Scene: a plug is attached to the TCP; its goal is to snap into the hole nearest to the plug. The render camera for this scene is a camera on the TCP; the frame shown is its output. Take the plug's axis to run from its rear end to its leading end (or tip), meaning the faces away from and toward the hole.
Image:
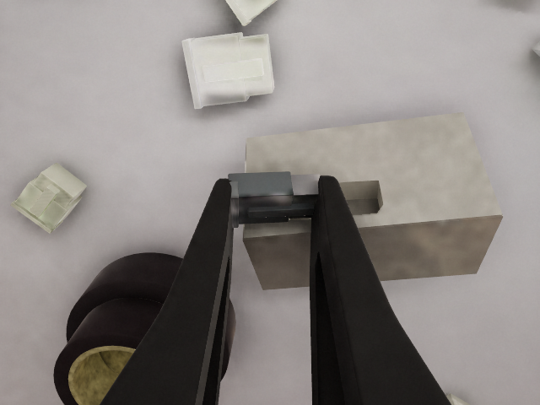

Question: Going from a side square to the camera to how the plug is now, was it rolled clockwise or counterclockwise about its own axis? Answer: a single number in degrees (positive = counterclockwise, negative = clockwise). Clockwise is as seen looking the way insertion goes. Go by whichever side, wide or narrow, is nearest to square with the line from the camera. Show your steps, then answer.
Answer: Across its leading end, its midline runs from x=229, y=215 to x=314, y=212
Square to the camera, that would run from x=229, y=208 to x=314, y=219
So it's rolled about 12° counterclockwise
=> 12
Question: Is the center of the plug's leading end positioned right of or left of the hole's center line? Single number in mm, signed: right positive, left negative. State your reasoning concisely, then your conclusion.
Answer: Leading end at x=272, y=213, hole at x=333, y=199
Gap along the axis ≈ 3.5 mm
Pushed straight in, it lands at x=274, y=222
Its miss has a component of 61.9 px left
Scale that way ≈ 4.27 px/mm
Offset = 61.9 / 4.27 = 14.5 mm
=> -14.5
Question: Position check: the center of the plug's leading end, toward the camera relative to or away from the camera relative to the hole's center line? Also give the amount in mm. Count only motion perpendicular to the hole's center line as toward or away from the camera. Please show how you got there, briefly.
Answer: Leading end at x=272, y=213, hole at x=333, y=199
Gap along the axis ≈ 3.5 mm
Pushed straight in, it lands at x=274, y=222
Its miss has a component of 12.3 px toward the camera
Scale that way ≈ 3.49 px/mm
Offset = 12.3 / 3.49 = 3.5 mm
=> 3.5 mm toward
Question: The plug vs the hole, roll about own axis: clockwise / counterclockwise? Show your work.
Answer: Across its leading end, its midline runs from x=229, y=215 to x=314, y=212
Matched to the hole, that would run from x=229, y=213 to x=314, y=214
So it's rolled about 4° counterclockwise
=> Counterclockwise
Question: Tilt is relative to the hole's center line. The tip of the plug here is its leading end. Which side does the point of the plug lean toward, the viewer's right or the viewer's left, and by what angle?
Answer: The viewer's left, 12°
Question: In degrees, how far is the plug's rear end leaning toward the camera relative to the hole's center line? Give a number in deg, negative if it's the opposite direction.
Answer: 5
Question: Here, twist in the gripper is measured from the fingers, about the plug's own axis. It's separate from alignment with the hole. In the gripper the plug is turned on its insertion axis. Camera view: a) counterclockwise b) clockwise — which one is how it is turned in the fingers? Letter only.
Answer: a
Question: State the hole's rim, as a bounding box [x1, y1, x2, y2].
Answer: [285, 178, 385, 221]
